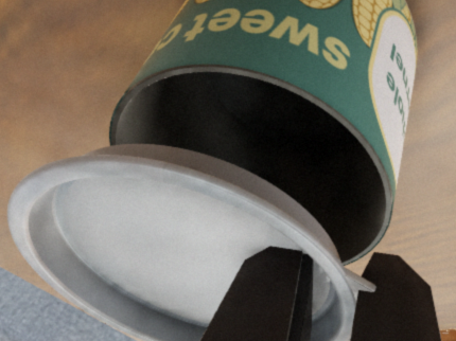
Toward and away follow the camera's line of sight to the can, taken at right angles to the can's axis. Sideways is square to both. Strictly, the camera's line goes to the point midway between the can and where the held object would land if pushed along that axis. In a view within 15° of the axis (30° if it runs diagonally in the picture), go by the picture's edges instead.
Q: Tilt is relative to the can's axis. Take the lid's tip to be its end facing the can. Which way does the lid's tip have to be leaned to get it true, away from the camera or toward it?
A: Toward
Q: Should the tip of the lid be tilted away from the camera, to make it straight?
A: No
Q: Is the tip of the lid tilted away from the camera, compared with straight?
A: Yes
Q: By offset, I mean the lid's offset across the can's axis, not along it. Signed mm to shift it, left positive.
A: -4.7 mm
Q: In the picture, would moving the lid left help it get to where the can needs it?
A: No
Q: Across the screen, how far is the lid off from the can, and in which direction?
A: 4.7 mm to the left
